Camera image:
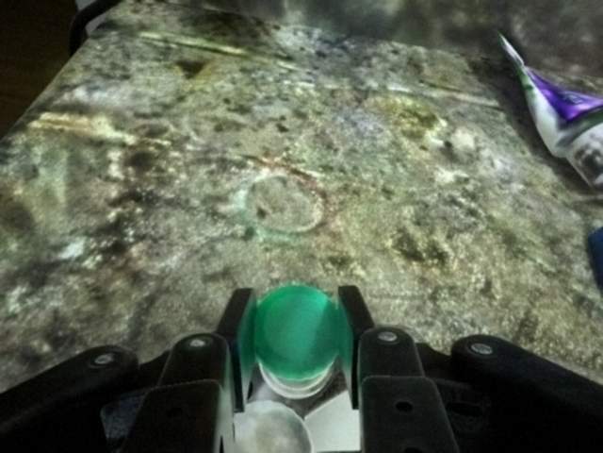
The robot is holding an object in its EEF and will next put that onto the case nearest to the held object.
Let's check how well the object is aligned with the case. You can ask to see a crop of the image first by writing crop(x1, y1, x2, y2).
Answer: crop(200, 250, 380, 430)
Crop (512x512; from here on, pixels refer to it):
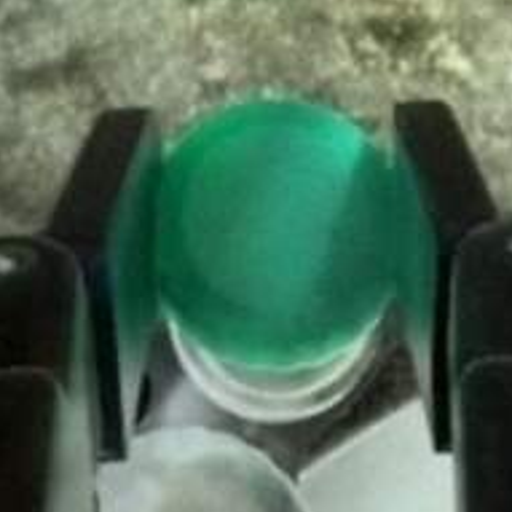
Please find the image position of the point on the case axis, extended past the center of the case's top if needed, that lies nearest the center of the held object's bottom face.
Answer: (283, 283)
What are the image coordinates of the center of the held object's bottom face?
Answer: (274, 236)
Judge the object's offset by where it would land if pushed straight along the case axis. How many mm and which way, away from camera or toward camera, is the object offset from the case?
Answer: 5 mm away from the camera.
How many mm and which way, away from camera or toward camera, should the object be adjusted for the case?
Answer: 5 mm toward the camera.
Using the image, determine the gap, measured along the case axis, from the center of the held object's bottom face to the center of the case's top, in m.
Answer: 0.004 m
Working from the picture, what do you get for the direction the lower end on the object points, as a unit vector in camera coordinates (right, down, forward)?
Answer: [-0.02, 0.51, 0.86]
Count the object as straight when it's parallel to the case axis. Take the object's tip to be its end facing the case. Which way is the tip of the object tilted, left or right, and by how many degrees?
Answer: Right, 3.9 degrees
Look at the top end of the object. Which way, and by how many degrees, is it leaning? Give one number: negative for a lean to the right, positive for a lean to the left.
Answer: +3.9°
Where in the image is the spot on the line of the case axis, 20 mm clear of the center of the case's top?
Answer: (299, 240)
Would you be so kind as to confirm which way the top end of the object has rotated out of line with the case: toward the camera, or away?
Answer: Toward
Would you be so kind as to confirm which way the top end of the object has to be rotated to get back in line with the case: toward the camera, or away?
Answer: Away
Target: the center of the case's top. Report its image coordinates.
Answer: (280, 293)
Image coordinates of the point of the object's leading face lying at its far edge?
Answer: (314, 119)
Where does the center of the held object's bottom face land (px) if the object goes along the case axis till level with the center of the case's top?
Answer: (271, 247)
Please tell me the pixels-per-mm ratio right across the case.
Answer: 8.1
